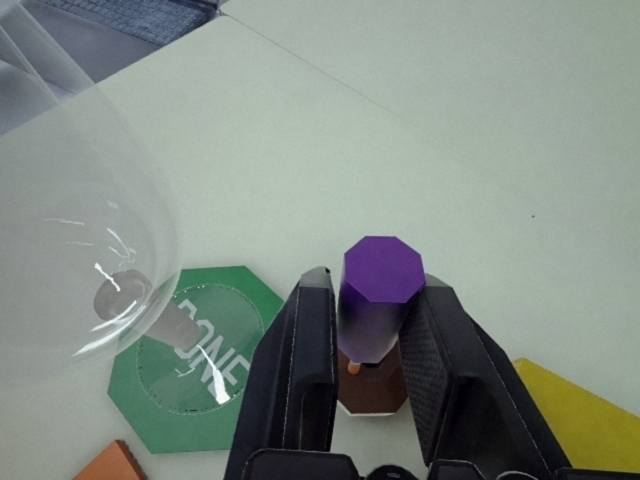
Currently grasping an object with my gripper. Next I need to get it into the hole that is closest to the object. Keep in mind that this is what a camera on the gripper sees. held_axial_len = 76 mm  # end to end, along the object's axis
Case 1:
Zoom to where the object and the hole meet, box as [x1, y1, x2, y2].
[290, 320, 400, 430]
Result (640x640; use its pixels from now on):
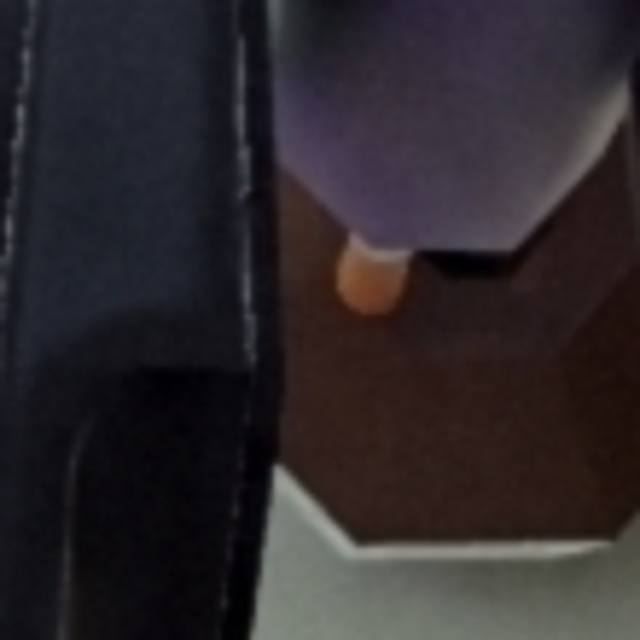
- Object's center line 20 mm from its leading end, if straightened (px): (382, 238)
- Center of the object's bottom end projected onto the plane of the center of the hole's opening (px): (365, 292)
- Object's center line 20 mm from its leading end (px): (397, 187)

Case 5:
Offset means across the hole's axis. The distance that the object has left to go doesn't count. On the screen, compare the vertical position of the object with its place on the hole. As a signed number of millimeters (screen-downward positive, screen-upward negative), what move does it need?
-6.6 mm

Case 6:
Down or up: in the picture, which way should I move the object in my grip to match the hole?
up
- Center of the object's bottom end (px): (367, 287)
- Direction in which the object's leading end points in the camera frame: [-0.02, 0.60, 0.80]

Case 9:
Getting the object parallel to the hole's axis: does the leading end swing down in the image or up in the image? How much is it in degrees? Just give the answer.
9° up

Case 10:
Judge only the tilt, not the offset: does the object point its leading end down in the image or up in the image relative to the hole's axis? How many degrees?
9° down

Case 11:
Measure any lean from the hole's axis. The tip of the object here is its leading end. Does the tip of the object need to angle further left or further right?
Further right

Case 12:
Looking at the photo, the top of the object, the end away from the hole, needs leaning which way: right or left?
left
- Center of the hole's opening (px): (474, 192)
